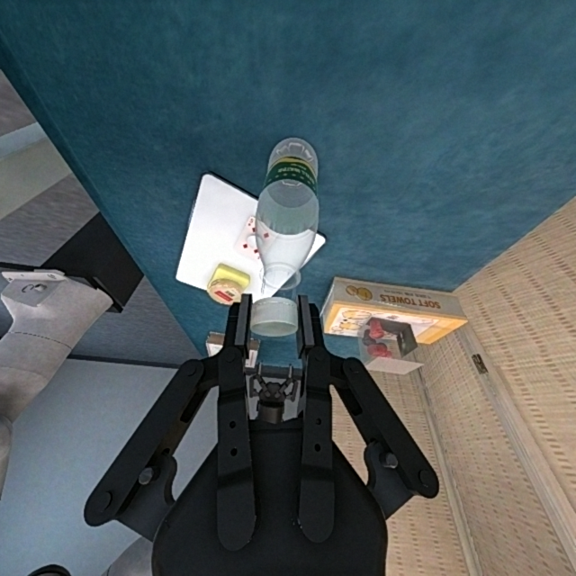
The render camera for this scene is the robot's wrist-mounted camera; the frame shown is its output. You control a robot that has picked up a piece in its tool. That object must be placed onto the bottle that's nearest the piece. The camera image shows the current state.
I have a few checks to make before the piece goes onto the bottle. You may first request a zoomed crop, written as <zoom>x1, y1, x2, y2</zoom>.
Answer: <zoom>220, 270, 320, 370</zoom>
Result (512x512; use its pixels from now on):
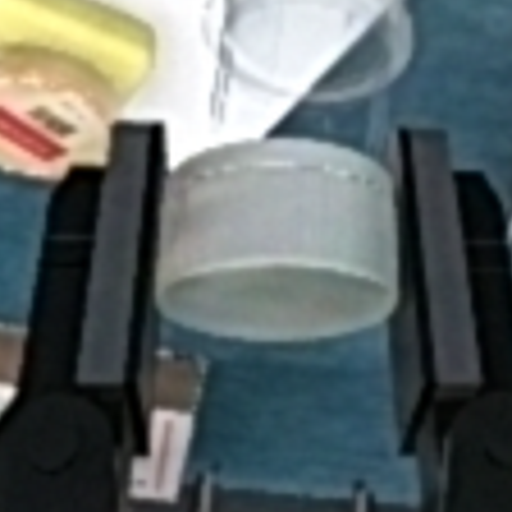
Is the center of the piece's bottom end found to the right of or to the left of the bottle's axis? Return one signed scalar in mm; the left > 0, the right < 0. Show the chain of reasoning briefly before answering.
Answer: Leading end at (279, 188), bottle at (296, 134)
Gap along the axis ≈ 7.4 mm
Pushed straight on, it lands at (284, 142)
Its miss has a component of 10.5 px to the left
Scale that way ≈ 7.2 px/mm
Offset = 10.5 / 7.2 = 1.5 mm
=> 1.5
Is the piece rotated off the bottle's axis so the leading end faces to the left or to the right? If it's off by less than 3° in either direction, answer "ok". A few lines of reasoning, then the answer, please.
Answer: Leading end at (279, 188)
10 mm back along its center line: (278, 258)
If it were straight, that would be at (271, 254)
The difference has a component of 7.5 px to the right
At about 7.68 px/mm, that's 7.5 / 7.68 = 1.0 mm
Its rear end leans asin(1.0 / 10) = 6° that way, so its leading end points to the left
=> Left
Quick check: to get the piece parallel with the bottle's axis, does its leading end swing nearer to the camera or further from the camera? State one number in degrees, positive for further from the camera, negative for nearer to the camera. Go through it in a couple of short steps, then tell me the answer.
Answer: Leading end at (279, 188)
10 mm back along its center line: (278, 258)
If it were straight, that would be at (271, 254)
The difference has a component of 4.9 px further from the camera
At about 3.68 px/mm, that's 4.9 / 3.68 = 1.3 mm
Its rear end leans asin(1.3 / 10) = 7° that way, so its leading end points nearer to the camera
=> 7
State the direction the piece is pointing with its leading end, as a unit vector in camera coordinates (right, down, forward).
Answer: [-0.02, -0.87, 0.48]
